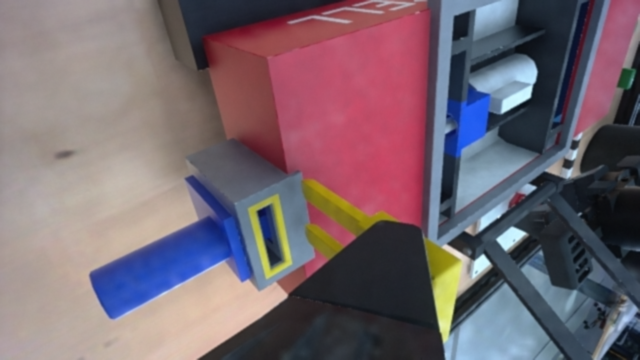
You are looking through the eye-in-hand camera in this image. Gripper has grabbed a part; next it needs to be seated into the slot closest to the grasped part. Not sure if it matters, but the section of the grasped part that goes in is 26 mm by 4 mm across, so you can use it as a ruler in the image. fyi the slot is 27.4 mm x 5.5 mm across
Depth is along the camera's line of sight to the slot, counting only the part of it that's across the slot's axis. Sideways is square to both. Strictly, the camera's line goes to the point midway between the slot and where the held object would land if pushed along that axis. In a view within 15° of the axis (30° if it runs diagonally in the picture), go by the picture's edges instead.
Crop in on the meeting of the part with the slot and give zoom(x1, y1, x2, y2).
zoom(250, 60, 540, 350)
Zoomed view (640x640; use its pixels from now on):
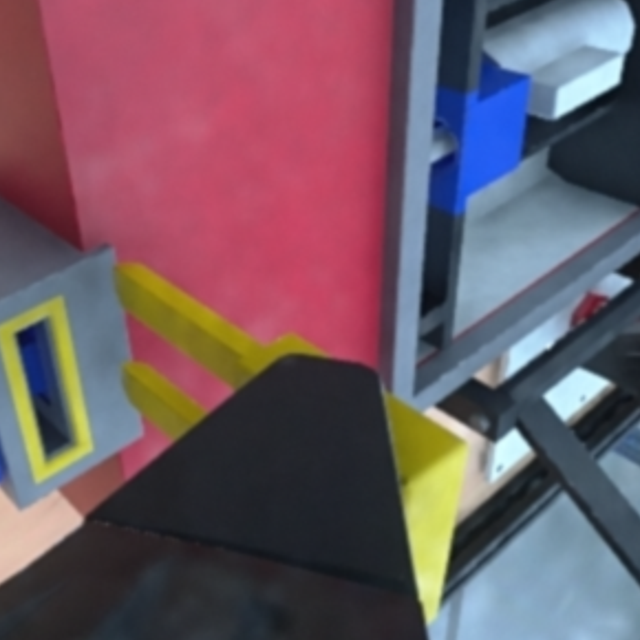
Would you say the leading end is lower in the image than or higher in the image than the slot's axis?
higher
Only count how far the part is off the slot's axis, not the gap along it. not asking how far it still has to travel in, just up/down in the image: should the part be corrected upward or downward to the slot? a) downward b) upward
a
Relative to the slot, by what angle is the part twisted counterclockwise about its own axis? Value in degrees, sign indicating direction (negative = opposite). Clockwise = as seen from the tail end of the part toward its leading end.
-4
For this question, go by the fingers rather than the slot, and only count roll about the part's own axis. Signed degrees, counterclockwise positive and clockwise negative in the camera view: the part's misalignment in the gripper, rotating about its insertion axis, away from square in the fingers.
-5°
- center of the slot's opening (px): [48, 393]
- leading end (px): [120, 325]
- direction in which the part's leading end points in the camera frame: [-0.60, -0.39, 0.70]
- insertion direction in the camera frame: [-0.60, -0.38, 0.70]
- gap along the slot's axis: 3 mm
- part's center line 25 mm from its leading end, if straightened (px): [221, 401]
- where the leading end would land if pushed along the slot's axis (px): [108, 316]
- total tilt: 0°
